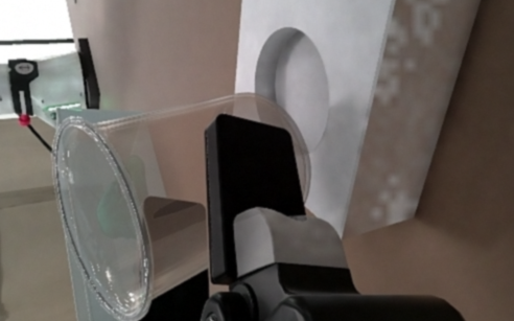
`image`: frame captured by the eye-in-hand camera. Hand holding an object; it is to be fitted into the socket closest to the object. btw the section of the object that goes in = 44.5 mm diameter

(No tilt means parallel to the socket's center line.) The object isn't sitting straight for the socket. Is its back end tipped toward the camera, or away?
Toward
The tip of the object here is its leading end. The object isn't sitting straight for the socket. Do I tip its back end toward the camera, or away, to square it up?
Away
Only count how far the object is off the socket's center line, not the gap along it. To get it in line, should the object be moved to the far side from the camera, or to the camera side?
To the far side from the camera, 12 mm.
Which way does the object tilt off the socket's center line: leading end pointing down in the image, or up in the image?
up
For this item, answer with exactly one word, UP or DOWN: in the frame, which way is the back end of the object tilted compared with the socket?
DOWN
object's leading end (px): [262, 157]
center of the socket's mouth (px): [286, 93]
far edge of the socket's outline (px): [255, 101]
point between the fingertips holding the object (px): [204, 164]
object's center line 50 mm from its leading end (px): [124, 208]
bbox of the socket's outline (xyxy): [254, 27, 328, 157]
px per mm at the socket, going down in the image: 2.6
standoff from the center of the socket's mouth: 21 mm
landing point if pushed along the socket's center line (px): [314, 147]
